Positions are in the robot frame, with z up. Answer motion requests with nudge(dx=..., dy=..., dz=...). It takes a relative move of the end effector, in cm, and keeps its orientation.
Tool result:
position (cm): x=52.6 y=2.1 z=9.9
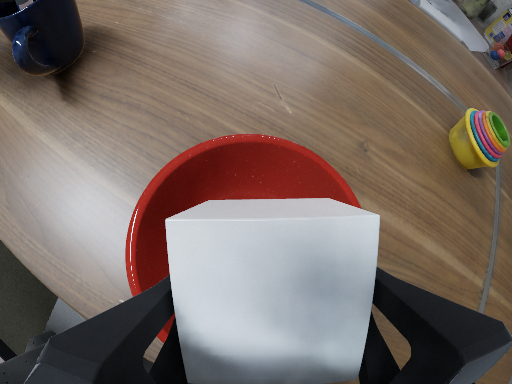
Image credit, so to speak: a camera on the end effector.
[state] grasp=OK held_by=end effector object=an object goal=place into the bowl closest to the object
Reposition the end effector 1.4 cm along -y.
nudge(dx=0.0, dy=-1.4, dz=0.0)
